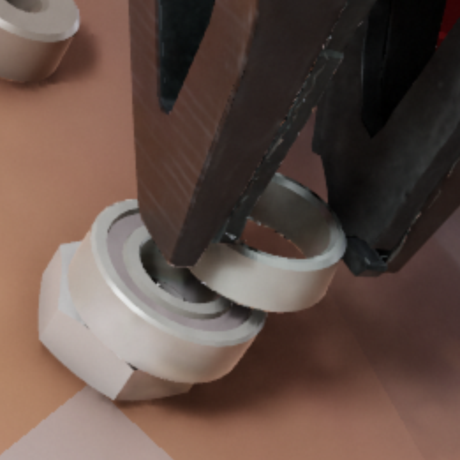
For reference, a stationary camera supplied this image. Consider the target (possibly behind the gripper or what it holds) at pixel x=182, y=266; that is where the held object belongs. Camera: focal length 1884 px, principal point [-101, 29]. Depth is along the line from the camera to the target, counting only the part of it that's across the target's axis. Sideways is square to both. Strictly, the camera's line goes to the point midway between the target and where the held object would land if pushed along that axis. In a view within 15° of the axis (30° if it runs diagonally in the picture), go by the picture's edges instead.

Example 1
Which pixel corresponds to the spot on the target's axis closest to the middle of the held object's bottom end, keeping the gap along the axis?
[192, 249]

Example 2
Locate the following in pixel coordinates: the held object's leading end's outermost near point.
[224, 301]

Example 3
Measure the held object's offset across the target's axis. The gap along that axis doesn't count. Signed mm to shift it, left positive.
5.8 mm

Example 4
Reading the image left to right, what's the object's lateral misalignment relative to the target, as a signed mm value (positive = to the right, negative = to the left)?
+5.8 mm

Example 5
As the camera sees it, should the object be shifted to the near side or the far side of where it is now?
the near side

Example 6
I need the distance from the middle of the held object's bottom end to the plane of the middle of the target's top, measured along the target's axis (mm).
2.7 mm

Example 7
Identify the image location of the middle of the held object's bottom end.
[249, 261]

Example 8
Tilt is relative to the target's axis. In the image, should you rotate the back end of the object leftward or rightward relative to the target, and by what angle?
Rightward, 8°

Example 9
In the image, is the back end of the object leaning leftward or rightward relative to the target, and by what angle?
Leftward, 8°

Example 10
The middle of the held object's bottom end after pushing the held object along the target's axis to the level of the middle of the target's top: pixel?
[238, 277]

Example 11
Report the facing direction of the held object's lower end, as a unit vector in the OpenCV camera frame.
[-0.23, 0.82, 0.52]

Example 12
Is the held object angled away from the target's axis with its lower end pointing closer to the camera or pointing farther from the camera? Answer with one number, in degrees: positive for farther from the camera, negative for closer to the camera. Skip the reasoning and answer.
-1

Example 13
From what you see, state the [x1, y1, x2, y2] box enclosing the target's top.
[92, 196, 271, 342]

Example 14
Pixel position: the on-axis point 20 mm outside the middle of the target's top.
[264, 137]

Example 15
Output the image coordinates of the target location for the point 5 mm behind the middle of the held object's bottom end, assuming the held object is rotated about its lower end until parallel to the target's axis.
[270, 230]
